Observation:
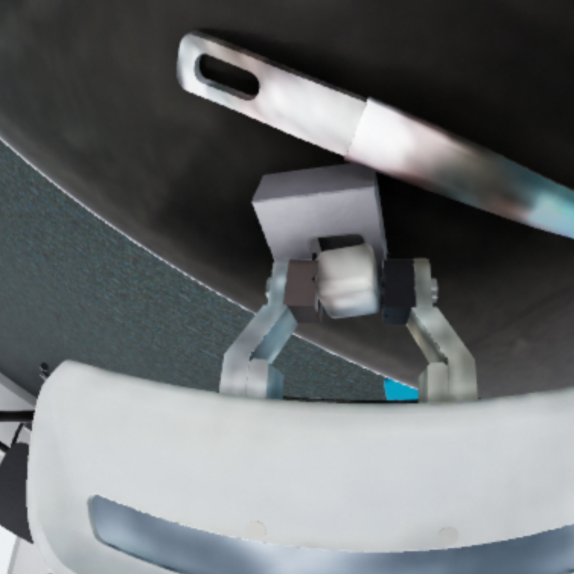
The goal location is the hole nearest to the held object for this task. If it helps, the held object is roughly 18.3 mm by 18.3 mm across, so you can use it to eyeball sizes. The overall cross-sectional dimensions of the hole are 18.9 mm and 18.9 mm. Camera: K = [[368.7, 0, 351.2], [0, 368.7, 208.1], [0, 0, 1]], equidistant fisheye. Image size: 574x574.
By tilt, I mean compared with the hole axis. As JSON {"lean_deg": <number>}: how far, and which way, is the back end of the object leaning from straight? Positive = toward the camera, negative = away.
{"lean_deg": -4}
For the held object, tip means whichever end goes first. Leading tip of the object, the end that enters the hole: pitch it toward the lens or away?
Away
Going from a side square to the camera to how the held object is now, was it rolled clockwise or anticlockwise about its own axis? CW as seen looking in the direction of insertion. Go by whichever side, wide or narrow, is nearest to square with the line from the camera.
Anticlockwise
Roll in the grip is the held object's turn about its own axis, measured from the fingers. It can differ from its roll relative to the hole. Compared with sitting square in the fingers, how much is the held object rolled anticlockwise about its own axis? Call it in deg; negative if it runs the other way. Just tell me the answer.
14
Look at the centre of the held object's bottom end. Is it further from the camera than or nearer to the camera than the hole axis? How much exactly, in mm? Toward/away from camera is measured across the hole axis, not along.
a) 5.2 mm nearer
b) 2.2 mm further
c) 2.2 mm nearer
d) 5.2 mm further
c
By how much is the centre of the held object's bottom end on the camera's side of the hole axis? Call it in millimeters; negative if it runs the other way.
2.2
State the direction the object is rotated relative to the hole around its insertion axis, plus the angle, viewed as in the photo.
counterclockwise, 6°
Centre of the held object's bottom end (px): (350, 261)
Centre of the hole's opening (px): (340, 256)
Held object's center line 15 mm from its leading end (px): (349, 296)
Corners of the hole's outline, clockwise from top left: (308, 238), (362, 233), (370, 272), (320, 276)
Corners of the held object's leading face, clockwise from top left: (318, 248), (370, 239), (381, 272), (333, 279)
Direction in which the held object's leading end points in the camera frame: [0.03, -0.64, 0.77]
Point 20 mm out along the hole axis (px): (336, 299)
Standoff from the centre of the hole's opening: 4.3 mm
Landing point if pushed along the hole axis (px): (351, 252)
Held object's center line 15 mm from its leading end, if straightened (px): (348, 294)
